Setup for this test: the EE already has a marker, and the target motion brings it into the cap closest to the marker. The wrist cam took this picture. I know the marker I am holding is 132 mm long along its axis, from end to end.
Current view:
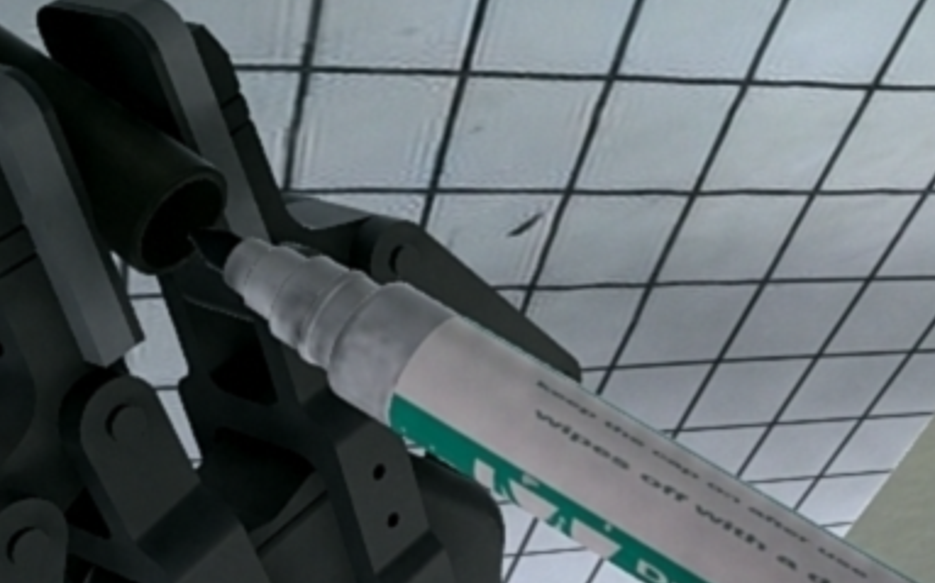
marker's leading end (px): (192, 231)
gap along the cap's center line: 0.8 mm

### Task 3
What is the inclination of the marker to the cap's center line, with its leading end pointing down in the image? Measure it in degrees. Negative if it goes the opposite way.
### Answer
4

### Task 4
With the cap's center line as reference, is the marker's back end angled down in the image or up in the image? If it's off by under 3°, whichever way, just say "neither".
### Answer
up
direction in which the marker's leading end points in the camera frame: [-0.85, -0.48, 0.22]
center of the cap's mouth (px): (182, 223)
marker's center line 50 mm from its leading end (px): (519, 427)

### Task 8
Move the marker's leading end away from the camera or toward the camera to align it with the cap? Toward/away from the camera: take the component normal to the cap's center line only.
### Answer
toward

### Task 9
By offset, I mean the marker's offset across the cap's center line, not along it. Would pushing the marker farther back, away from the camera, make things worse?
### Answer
Yes

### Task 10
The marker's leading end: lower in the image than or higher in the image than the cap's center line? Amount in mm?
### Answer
lower, 0.1 mm
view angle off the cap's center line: 60°
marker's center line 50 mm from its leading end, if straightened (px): (503, 455)
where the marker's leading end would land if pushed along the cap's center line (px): (187, 227)
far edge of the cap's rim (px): (204, 239)
